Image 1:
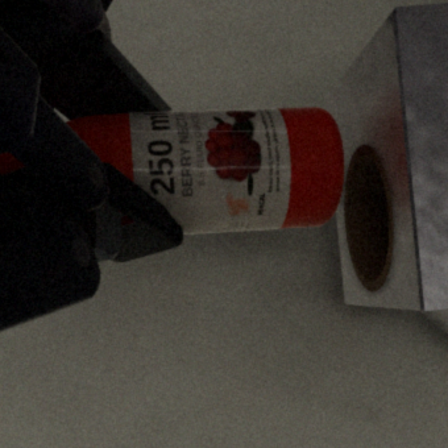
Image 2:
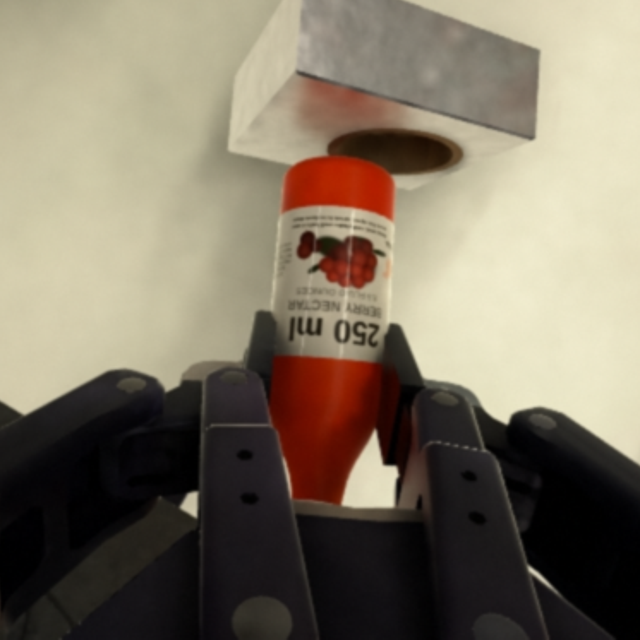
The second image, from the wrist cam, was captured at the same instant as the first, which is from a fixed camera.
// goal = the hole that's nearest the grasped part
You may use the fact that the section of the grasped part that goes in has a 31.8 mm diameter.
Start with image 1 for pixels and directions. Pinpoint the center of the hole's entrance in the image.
(366, 219)

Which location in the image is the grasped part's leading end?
(327, 167)

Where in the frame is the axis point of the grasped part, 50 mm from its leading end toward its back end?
(143, 176)

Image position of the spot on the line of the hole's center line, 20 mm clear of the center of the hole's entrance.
(292, 226)

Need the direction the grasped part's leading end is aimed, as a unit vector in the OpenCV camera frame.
[0.99, -0.07, 0.12]

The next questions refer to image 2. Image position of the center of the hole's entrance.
(393, 154)

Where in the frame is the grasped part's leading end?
(339, 174)

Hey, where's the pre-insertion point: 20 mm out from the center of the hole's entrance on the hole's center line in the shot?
(389, 221)

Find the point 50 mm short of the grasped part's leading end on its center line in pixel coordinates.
(327, 350)

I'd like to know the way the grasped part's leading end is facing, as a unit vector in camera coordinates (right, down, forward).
[0.07, -0.98, 0.17]

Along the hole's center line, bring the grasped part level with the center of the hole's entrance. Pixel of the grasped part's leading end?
(342, 146)

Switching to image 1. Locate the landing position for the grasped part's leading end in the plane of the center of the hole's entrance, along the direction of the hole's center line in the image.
(357, 164)

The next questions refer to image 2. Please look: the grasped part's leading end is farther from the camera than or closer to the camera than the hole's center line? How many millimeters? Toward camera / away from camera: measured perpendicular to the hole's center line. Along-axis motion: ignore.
closer, 4.2 mm

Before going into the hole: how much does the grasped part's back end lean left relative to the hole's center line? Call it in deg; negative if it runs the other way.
-1

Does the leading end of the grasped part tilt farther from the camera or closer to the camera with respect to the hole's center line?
farther

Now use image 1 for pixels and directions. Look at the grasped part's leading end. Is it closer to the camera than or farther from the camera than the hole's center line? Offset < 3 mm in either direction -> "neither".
farther
